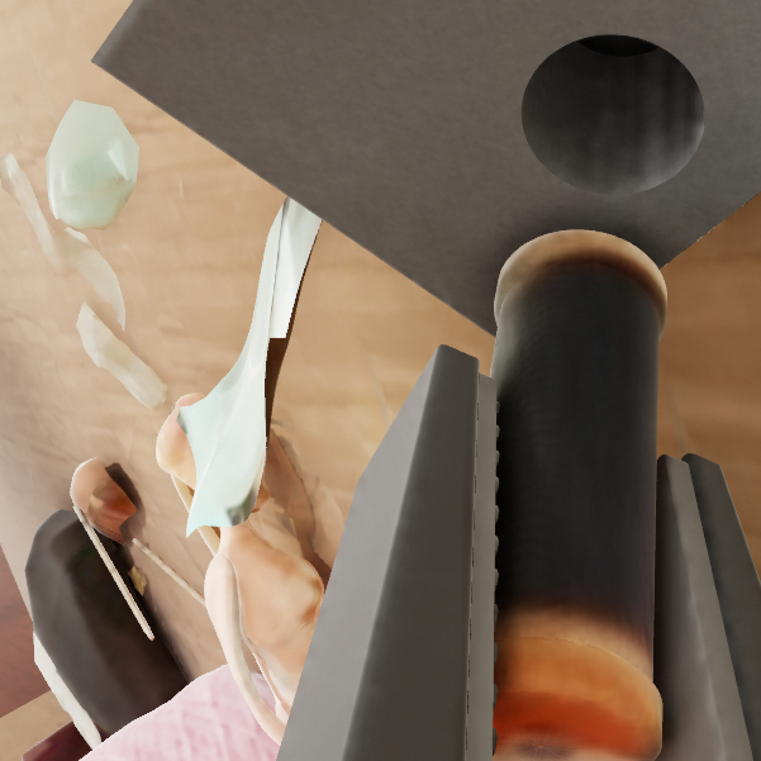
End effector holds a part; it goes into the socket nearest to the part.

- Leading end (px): (582, 293)
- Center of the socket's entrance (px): (613, 119)
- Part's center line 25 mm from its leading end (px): (567, 448)
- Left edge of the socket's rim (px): (521, 111)
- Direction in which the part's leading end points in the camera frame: [0.04, -0.70, 0.71]
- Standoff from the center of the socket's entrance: 11 mm
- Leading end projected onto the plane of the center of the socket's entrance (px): (587, 238)
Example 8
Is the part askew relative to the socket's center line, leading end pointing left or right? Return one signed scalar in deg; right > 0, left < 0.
+0.3
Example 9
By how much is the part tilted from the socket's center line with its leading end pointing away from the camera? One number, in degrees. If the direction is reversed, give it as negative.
-0.8
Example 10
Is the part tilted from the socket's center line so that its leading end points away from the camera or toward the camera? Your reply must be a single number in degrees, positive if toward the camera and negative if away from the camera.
+0.8
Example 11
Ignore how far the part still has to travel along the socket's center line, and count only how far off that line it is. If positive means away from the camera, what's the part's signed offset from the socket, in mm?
+18 mm
